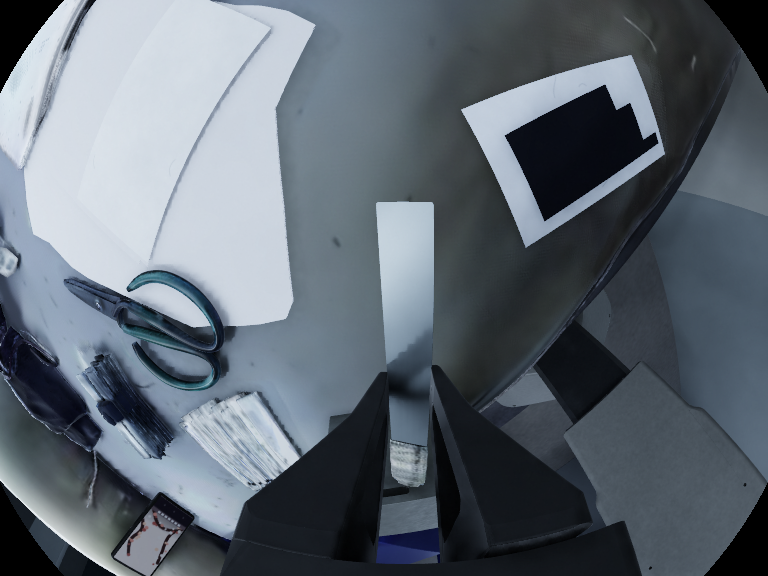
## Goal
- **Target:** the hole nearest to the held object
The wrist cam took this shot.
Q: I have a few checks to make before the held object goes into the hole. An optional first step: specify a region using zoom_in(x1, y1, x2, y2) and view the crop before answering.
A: zoom_in(360, 380, 480, 500)
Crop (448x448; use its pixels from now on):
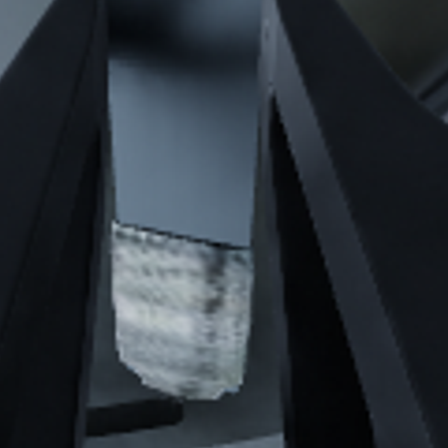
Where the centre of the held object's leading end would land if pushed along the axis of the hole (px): (184,399)
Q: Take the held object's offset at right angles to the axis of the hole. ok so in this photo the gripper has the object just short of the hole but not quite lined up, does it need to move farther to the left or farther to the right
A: farther to the left
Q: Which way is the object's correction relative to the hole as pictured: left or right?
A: Left
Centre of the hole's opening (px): (110,420)
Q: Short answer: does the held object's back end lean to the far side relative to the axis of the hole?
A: No
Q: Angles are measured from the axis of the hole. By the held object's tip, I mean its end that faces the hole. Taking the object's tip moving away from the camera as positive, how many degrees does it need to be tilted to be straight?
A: -3.3°
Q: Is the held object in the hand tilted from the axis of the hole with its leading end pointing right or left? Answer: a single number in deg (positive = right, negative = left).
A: -8.5
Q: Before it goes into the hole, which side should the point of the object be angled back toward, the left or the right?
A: It should be angled back toward the right.
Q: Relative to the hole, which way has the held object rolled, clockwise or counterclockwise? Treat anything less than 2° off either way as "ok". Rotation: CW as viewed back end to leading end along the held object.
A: Clockwise
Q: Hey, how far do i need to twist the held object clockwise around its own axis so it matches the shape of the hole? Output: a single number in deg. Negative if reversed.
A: -22.3
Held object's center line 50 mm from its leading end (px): (181,204)
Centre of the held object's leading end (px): (180,390)
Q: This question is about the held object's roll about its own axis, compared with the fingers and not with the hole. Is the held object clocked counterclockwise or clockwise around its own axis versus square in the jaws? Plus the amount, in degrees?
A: Clockwise, 15.8°
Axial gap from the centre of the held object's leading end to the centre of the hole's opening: 3 mm
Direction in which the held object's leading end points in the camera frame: [0.05, 0.91, 0.40]
